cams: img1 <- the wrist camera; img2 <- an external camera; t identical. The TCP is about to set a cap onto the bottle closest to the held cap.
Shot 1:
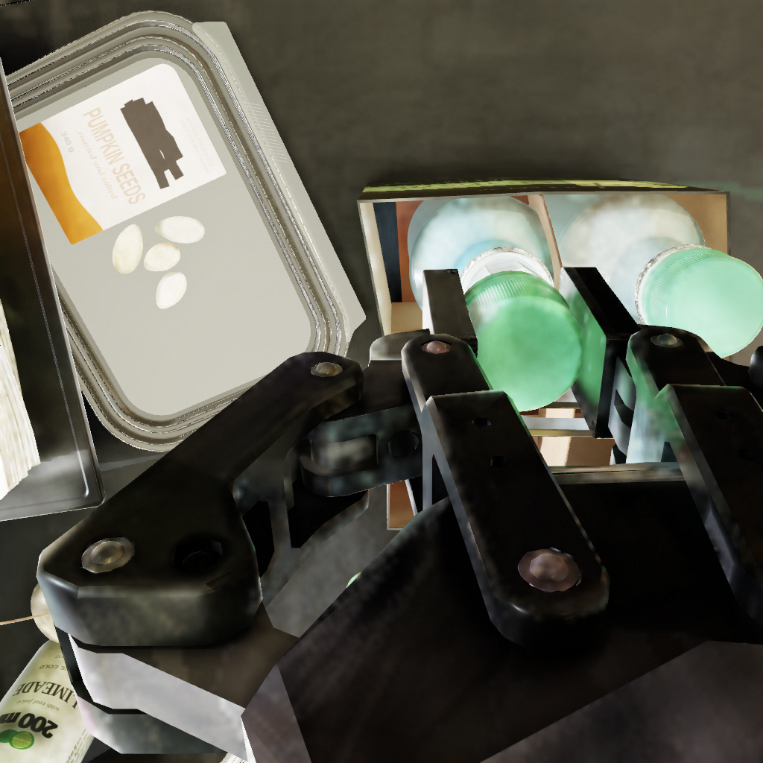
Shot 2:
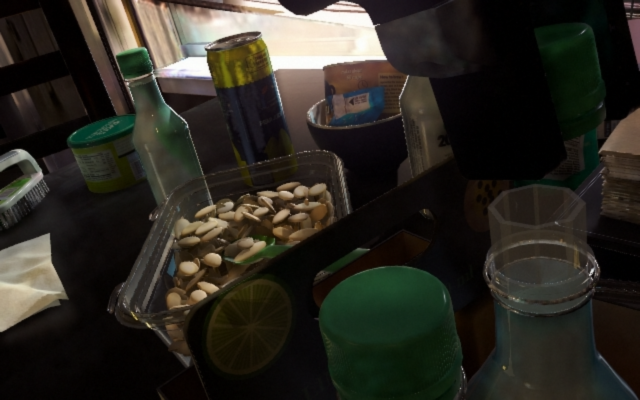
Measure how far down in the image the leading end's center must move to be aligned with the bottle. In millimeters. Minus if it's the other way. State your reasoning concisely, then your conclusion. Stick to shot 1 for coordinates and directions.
Leading end at (508, 324), bottle at (514, 310)
Gap along the axis ≈ 17.6 mm
Pushed straight on, it lands at (497, 308)
Its miss has a component of 1.3 px up in the image
Scale that way ≈ 4.06 px/mm
Offset = 1.3 / 4.06 = 0.3 mm
=> 0.3
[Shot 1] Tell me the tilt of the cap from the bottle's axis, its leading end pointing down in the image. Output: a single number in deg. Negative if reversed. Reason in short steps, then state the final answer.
Leading end at (508, 324)
10 mm back along its center line: (515, 341)
If it were straight, that would be at (514, 335)
The difference has a component of 6.3 px down in the image
At about 4.68 px/mm, that's 6.3 / 4.68 = 1.3 mm
Its rear end leans asin(1.3 / 10) = 7° that way, so its leading end points up in the image
=> -7
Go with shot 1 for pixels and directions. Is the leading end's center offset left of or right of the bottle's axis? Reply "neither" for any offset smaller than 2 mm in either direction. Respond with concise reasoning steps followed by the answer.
Leading end at (508, 324), bottle at (514, 310)
Gap along the axis ≈ 17.6 mm
Pushed straight on, it lands at (497, 308)
Its miss has a component of 16.9 px left
Scale that way ≈ 4.13 px/mm
Offset = 16.9 / 4.13 = 4.1 mm
=> Left
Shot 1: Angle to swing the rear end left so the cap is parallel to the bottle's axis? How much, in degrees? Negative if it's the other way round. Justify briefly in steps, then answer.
Leading end at (508, 324)
10 mm back along its center line: (515, 341)
If it were straight, that would be at (514, 335)
The difference has a component of 1.4 px right
At about 4.81 px/mm, that's 1.4 / 4.81 = 0.3 mm
Its rear end leans asin(0.3 / 10) = 2° that way, so its leading end points left
=> 2
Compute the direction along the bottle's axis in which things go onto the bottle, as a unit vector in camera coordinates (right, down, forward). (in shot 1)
[0.02, -0.29, 0.96]
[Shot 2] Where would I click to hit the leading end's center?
(543, 126)
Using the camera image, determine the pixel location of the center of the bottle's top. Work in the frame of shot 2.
(535, 205)
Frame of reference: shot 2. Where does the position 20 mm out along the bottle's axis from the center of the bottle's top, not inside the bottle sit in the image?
(529, 123)
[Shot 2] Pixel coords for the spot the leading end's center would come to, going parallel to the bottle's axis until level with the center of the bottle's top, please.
(547, 197)
